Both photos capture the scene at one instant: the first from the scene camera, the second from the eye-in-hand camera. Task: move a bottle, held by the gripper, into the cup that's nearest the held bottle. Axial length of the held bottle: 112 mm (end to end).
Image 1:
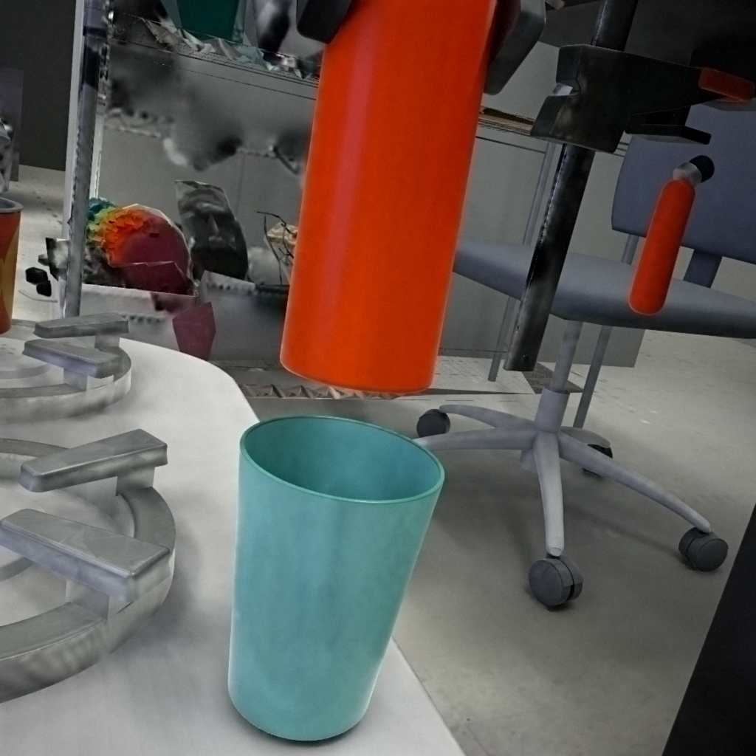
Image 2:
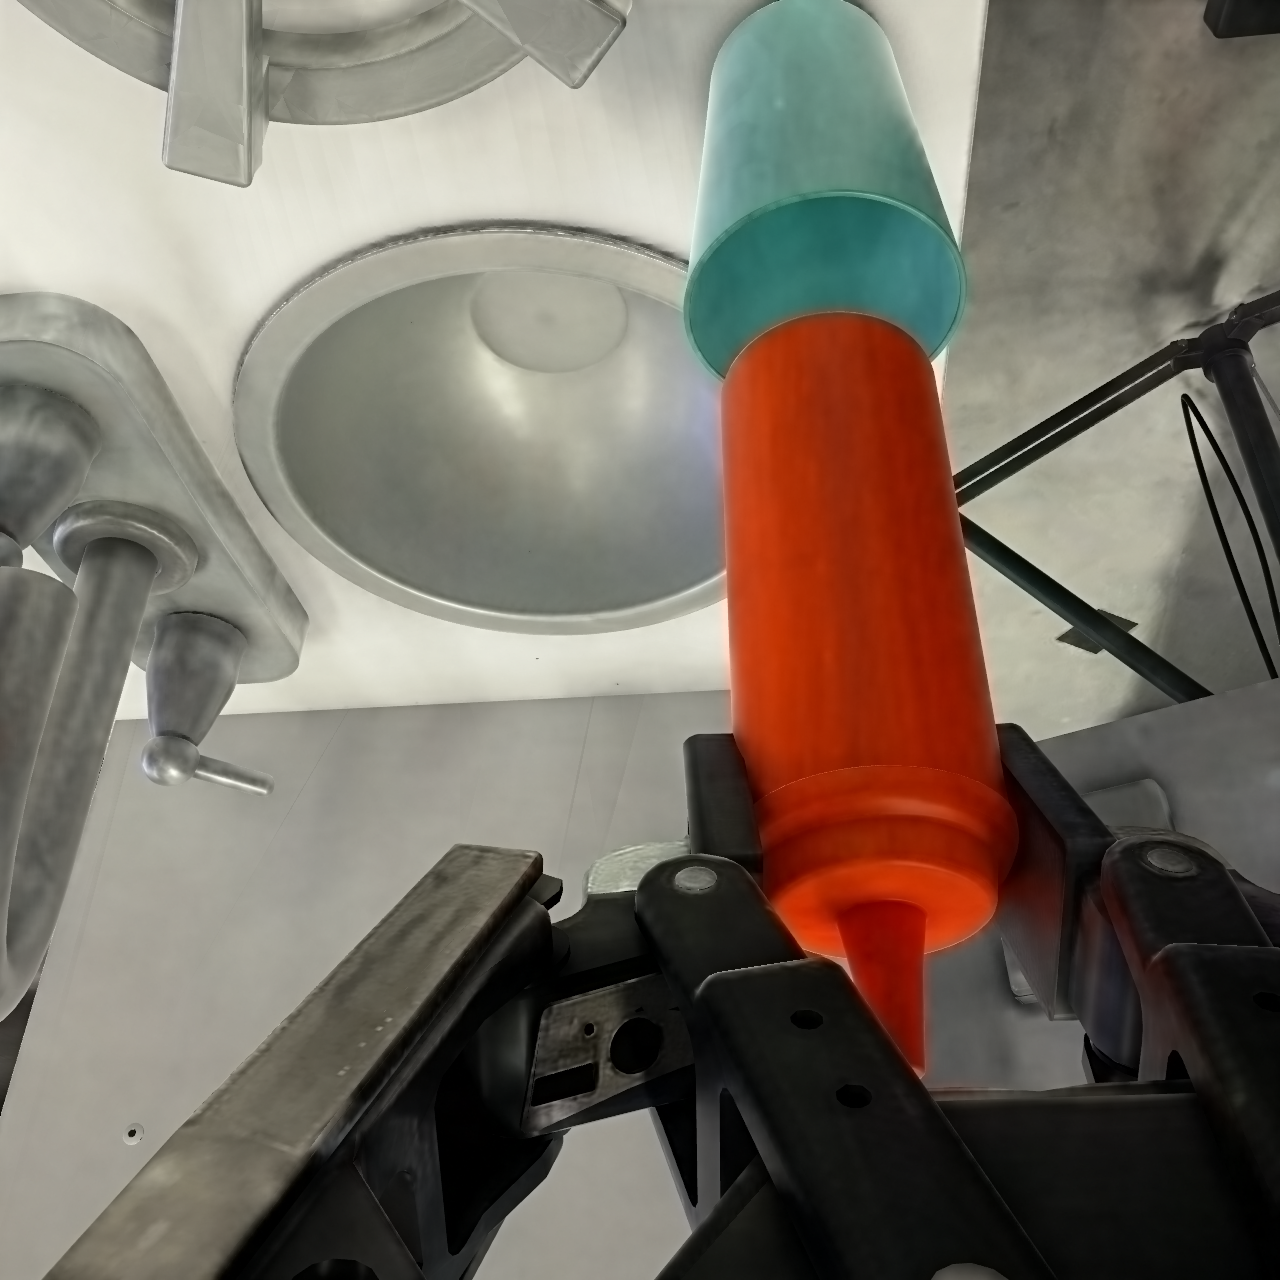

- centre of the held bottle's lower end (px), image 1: (355, 373)
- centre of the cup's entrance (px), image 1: (343, 453)
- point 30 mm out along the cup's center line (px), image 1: (367, 331)
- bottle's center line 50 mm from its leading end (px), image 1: (391, 146)
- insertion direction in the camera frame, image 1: [-0.19, 0.94, 0.28]
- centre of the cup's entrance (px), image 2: (823, 310)
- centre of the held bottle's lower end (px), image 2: (826, 394)
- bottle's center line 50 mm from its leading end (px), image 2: (851, 633)
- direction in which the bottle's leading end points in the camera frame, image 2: [0.02, -0.79, 0.61]
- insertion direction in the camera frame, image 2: [0.01, -0.83, 0.55]
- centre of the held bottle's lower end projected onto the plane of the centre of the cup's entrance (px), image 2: (818, 311)
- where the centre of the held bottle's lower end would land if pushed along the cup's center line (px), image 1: (340, 453)

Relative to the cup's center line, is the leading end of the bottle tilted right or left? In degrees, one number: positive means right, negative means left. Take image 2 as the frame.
0

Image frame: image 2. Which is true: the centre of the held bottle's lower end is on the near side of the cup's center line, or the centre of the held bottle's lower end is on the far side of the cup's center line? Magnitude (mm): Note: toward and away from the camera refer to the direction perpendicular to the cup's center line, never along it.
0.0 mm

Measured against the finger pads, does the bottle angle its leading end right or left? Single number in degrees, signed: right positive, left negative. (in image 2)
+3

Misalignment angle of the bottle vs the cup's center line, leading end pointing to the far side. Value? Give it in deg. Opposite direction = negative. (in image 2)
+4

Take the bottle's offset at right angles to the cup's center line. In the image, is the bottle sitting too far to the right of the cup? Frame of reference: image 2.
No

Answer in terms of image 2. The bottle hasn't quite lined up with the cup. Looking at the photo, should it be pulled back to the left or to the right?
It should be pulled back to the right.
